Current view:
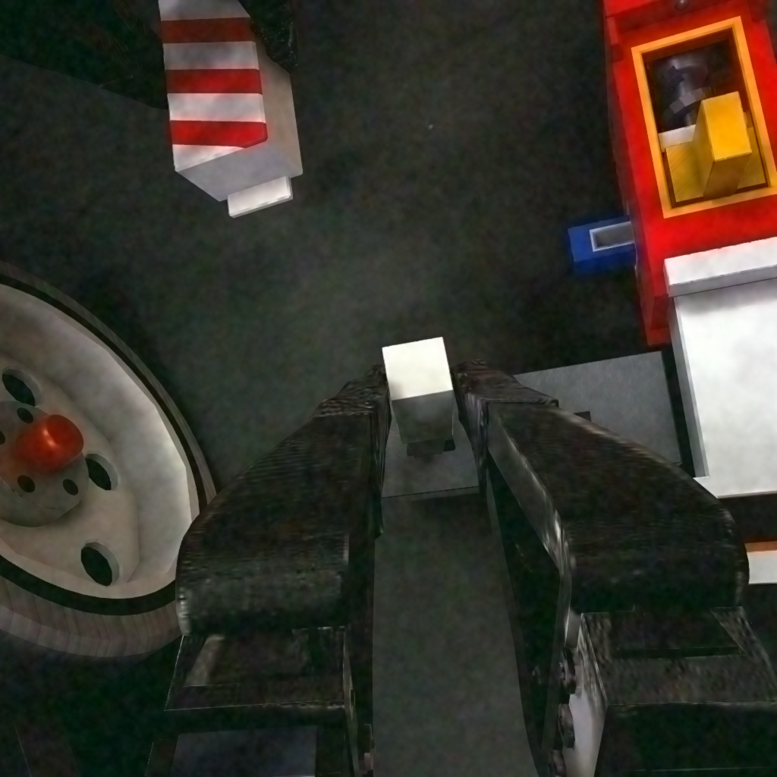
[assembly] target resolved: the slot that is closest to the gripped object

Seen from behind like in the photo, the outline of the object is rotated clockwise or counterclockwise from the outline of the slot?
counterclockwise
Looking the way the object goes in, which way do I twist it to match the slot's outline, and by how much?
Clockwise, 4.8°
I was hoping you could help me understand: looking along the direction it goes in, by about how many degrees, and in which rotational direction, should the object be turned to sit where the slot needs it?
4.8° clockwise
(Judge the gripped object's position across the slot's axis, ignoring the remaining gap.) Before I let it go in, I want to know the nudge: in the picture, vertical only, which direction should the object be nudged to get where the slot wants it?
Up
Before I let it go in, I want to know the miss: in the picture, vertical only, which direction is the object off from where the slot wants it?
Down
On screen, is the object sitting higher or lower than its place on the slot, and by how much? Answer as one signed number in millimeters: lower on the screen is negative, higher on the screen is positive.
-2.3 mm
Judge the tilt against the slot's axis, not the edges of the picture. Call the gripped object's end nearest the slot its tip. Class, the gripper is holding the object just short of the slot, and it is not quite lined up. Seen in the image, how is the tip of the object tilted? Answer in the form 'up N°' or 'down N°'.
down 13.6°
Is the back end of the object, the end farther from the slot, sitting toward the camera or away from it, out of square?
Toward the camera
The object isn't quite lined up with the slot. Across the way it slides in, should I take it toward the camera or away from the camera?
away
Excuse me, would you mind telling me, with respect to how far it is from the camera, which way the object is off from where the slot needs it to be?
Too near the camera
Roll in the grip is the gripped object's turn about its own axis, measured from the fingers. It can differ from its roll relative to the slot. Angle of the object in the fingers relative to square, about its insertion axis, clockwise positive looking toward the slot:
-6.4°
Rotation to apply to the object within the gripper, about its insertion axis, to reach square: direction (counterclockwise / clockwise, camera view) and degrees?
clockwise, 6.4°
